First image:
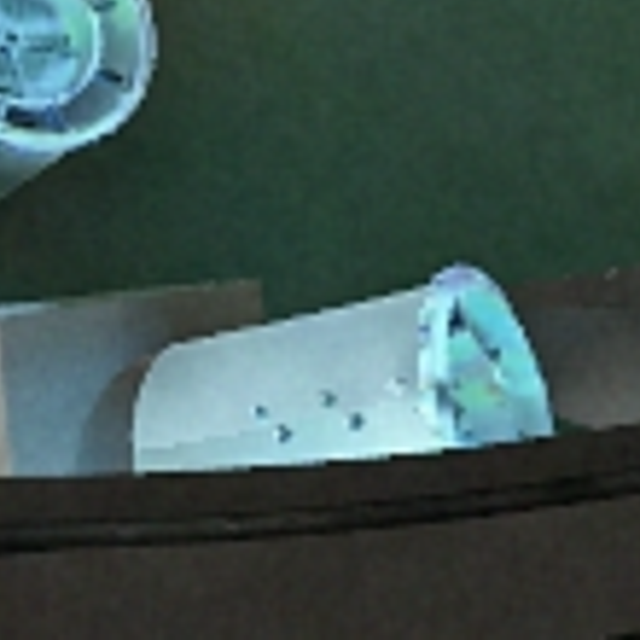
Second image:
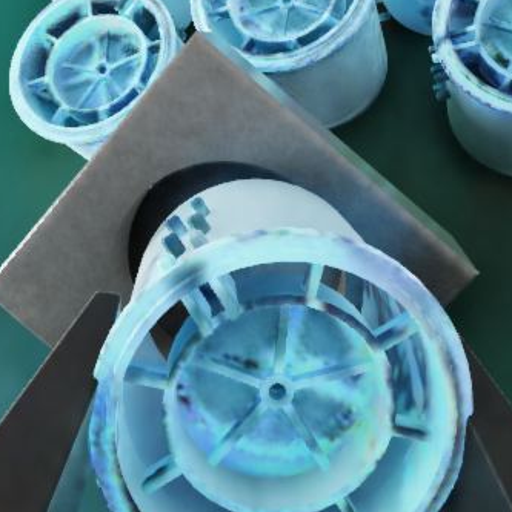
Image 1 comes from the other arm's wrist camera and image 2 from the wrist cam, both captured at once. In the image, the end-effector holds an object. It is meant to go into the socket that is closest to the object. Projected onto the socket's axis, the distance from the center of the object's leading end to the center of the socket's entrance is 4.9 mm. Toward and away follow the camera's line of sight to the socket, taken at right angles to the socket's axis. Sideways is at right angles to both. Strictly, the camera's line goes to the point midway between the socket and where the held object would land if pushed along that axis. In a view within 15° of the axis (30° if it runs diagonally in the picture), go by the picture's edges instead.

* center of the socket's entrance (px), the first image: (164, 498)
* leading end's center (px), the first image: (206, 475)
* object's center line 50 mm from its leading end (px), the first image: (475, 420)
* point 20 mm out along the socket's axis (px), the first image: (265, 495)
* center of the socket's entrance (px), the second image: (225, 278)
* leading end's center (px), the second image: (254, 293)
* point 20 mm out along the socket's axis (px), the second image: (213, 311)
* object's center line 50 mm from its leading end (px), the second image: (280, 407)
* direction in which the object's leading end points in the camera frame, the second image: [-0.08, -0.11, 0.99]
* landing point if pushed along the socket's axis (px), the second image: (256, 285)
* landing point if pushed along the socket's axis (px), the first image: (182, 476)
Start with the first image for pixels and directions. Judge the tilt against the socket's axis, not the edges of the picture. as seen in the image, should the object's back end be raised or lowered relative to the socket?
it should be lowered.
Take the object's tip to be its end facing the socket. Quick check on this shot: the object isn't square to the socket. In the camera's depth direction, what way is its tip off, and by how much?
Toward the camera, 5°
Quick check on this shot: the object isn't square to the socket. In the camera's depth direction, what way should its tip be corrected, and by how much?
Away from the camera, 5°
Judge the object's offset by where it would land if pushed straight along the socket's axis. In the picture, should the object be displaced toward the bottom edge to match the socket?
Yes
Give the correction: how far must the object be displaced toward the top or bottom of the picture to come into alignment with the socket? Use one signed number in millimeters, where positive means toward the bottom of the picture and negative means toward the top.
+4.1 mm
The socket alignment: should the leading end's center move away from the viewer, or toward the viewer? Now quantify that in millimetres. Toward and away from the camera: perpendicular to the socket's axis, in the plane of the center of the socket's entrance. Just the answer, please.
toward, 5.7 mm
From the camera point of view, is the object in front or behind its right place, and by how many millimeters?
Behind, 5.7 mm
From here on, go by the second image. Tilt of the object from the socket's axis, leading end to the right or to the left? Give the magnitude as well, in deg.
left, 9°
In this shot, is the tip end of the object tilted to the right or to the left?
It's tilted to the left.
